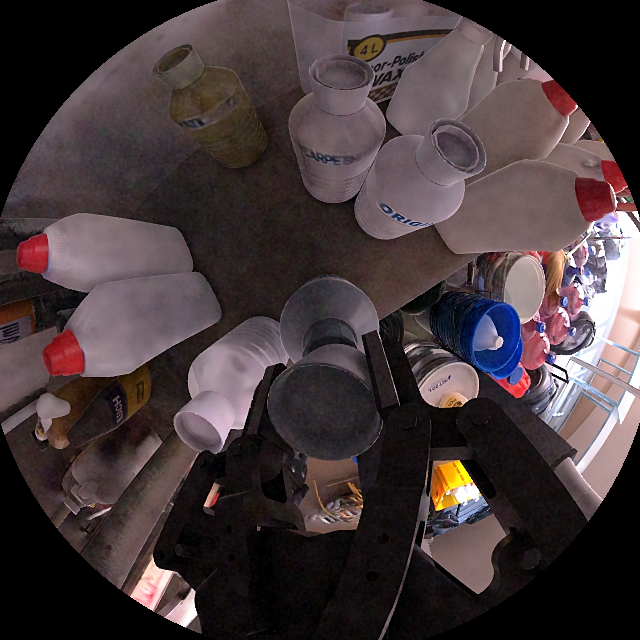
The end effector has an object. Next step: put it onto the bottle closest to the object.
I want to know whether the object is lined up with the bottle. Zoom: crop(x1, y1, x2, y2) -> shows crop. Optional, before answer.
crop(270, 320, 420, 470)
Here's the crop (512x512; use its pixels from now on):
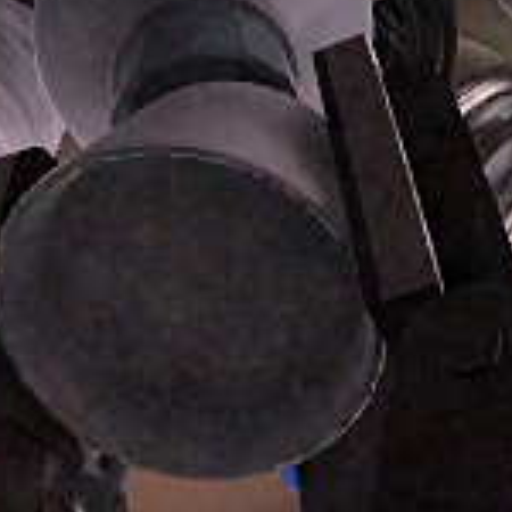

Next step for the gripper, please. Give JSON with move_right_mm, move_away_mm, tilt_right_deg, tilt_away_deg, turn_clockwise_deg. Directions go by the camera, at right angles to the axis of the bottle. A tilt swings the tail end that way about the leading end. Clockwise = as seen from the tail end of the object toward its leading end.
{"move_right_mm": -2.5, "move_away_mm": -0.4, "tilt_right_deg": 12, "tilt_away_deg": 6, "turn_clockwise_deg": 0}
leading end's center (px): (232, 209)
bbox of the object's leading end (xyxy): [103, 78, 369, 325]
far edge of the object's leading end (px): (238, 325)
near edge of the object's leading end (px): (224, 78)
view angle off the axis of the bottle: 24°
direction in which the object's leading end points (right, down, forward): [0.24, -0.15, 0.96]
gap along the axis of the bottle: 23.4 mm
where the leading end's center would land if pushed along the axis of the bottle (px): (225, 143)
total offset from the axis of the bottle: 2.6 mm
